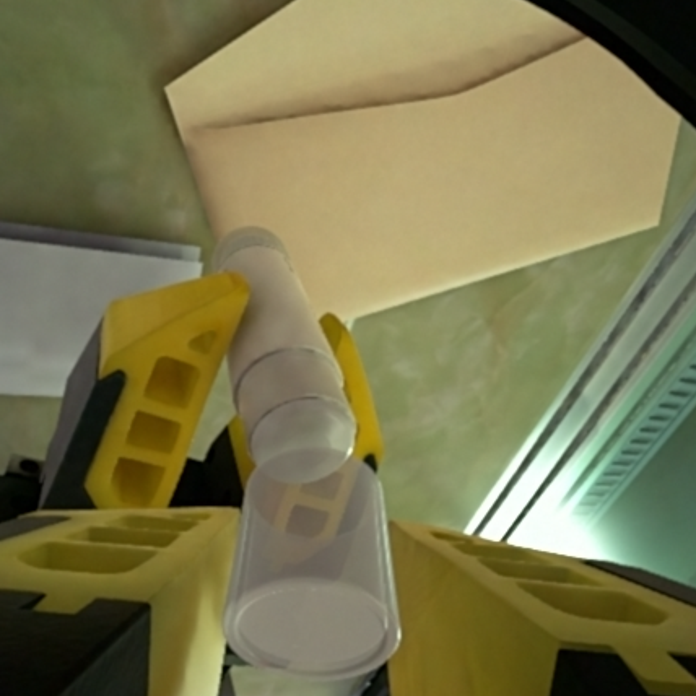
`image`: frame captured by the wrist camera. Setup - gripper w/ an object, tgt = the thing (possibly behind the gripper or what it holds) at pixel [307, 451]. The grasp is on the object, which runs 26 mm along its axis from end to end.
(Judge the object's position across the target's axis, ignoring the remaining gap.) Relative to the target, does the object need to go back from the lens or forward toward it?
Forward toward the lens, 3.4 mm.
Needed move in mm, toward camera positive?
3.4 mm
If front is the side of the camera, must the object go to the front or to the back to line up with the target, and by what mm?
To the front, 3.4 mm.
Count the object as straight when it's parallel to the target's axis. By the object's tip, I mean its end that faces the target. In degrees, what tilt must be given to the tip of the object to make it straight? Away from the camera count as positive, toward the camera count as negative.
-6°
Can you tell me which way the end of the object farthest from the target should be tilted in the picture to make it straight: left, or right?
Right
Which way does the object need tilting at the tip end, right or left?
Left
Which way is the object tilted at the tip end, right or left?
Right
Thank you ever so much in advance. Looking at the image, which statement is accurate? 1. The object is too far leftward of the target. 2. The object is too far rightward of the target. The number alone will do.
1
